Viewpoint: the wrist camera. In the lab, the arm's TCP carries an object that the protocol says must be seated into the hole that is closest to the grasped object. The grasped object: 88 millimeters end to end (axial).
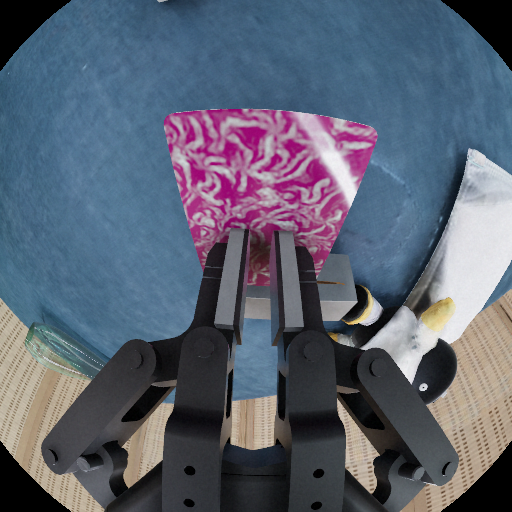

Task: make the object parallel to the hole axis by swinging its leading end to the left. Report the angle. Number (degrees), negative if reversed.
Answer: -1
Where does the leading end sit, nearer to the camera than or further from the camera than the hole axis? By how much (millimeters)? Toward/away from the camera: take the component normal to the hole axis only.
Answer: 22 mm nearer
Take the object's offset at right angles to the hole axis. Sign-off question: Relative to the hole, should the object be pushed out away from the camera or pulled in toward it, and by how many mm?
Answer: Out away from the camera, 22 mm
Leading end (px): (259, 285)
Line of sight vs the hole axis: 32°
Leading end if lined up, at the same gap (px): (302, 261)
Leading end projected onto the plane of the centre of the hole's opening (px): (257, 303)
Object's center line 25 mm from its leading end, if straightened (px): (260, 258)
